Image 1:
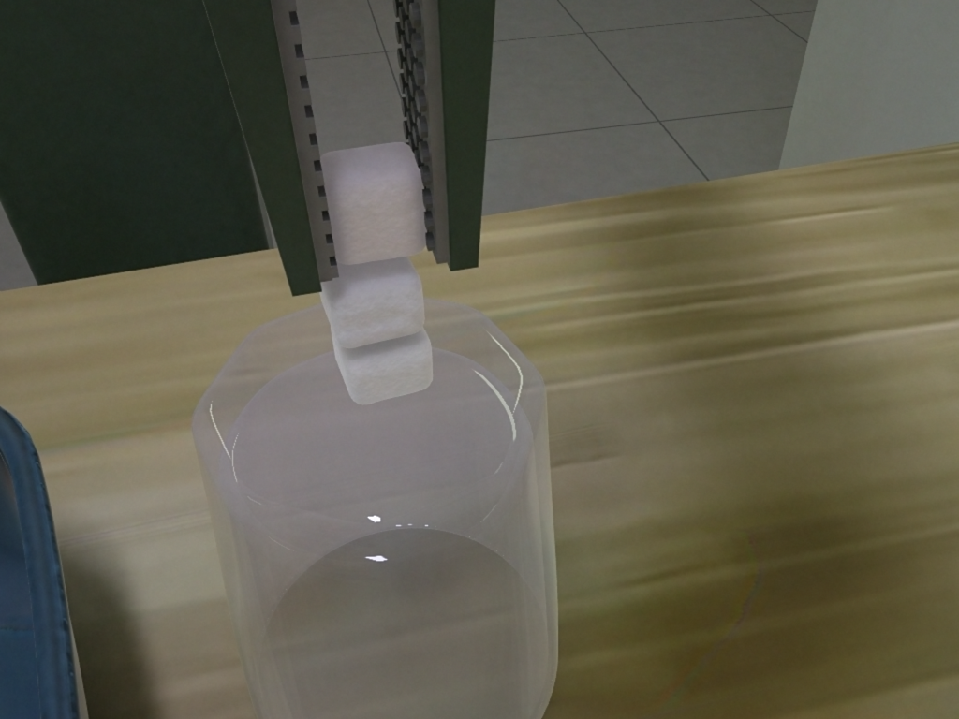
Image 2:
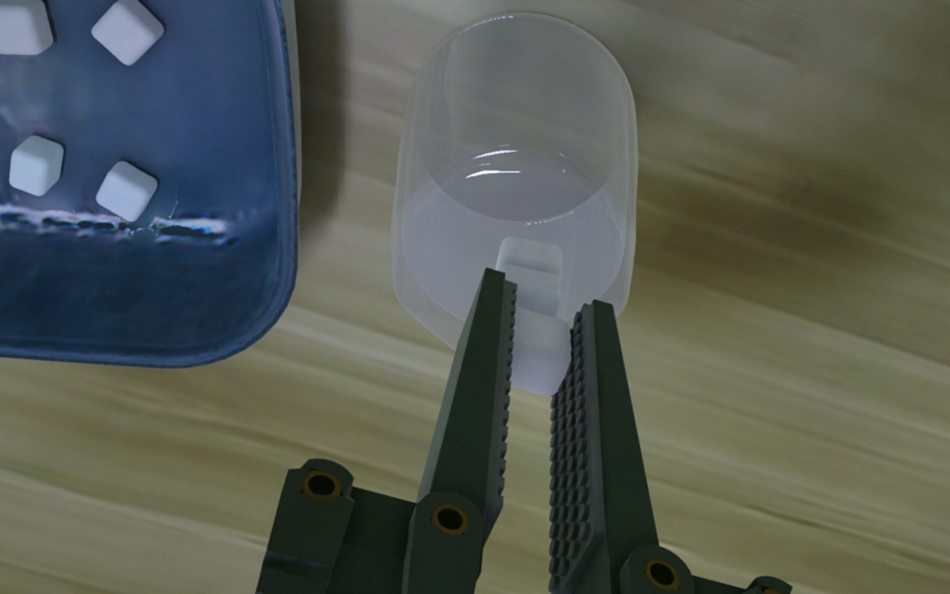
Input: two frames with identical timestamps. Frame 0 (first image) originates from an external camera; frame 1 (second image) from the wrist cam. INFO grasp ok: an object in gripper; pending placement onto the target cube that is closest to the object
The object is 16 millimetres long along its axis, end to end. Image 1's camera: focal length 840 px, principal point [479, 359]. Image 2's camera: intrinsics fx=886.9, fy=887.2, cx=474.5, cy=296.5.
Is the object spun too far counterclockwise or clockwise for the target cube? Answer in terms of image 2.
Clockwise
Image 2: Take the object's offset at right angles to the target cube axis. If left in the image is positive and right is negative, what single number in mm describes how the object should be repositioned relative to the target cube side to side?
+2 mm
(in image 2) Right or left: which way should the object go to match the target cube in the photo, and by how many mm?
Left, 2 mm
